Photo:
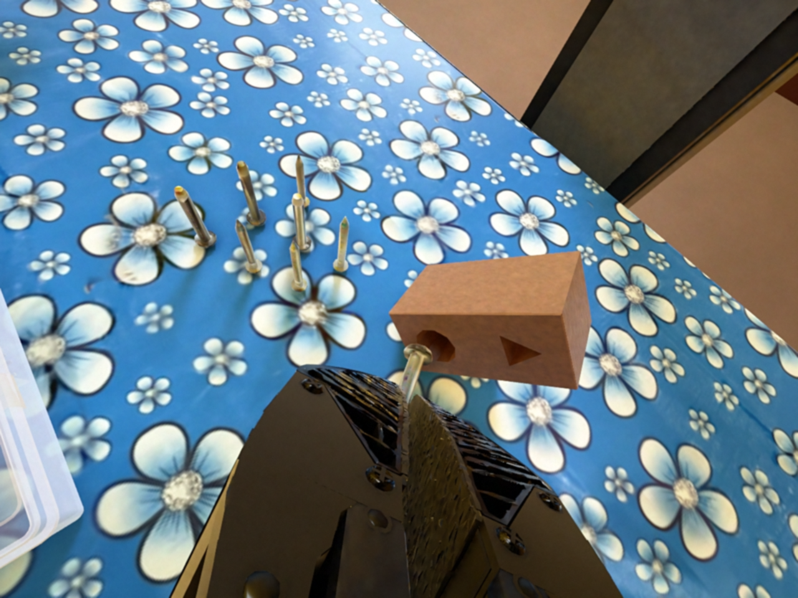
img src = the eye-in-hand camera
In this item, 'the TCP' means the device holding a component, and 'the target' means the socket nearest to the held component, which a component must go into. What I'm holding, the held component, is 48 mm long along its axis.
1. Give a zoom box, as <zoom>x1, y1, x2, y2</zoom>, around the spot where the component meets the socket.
<zoom>360, 300, 490, 430</zoom>
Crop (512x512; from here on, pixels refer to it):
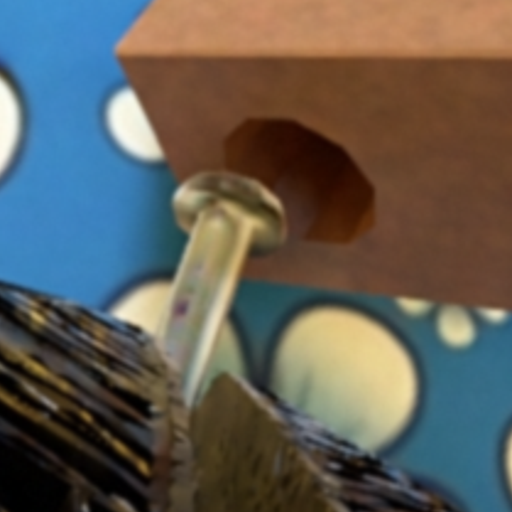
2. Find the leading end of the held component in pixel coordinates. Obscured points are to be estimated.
(237, 195)
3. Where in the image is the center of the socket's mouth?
(298, 182)
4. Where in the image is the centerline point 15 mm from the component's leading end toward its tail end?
(191, 323)
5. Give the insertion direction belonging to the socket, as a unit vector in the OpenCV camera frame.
[0.48, -0.59, 0.65]
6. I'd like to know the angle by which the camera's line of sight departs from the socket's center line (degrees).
53°
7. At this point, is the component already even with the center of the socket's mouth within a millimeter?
yes
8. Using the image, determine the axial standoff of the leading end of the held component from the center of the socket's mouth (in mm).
0.9 mm
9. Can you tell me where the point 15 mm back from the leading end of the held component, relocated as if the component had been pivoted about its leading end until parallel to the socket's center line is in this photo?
(165, 307)
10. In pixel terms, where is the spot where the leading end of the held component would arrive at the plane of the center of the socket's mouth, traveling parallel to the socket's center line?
(241, 189)
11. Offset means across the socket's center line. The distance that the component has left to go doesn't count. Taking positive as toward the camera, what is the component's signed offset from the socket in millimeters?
-6.0 mm
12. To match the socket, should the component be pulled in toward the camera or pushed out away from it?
Pulled in
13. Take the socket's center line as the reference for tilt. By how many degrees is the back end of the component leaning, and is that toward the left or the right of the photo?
11°, toward the right.
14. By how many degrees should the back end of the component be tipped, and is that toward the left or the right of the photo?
11°, toward the left.
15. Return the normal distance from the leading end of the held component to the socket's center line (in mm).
7.4 mm
